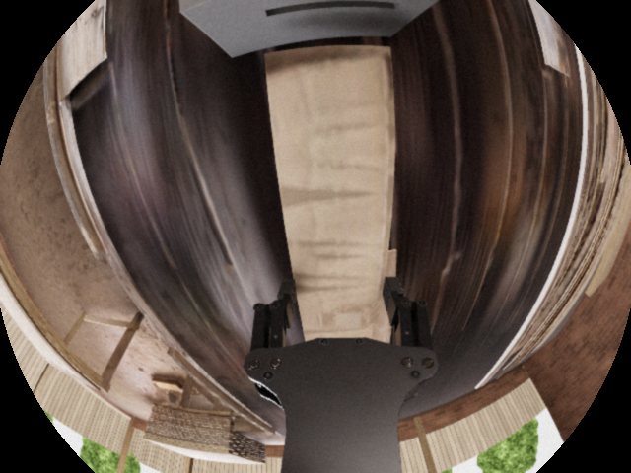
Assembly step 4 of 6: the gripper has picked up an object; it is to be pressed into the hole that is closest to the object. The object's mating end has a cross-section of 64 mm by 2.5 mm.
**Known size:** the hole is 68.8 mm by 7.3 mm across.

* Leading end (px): [327, 46]
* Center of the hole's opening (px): [335, 4]
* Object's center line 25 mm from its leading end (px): [331, 90]
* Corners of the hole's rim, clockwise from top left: [265, 10], [400, 3], [395, 8], [267, 16]
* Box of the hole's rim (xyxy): [265, 3, 400, 16]
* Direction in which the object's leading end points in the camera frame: [-0.08, -0.87, -0.48]
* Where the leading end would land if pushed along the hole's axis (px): [318, 9]
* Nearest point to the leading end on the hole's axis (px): [344, 42]
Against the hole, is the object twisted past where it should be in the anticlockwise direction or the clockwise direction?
anticlockwise
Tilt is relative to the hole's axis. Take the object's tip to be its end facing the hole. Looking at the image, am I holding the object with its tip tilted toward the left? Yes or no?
No
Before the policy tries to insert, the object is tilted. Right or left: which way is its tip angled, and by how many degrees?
Right, 6 degrees
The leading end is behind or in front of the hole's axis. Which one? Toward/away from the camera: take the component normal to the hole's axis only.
Behind
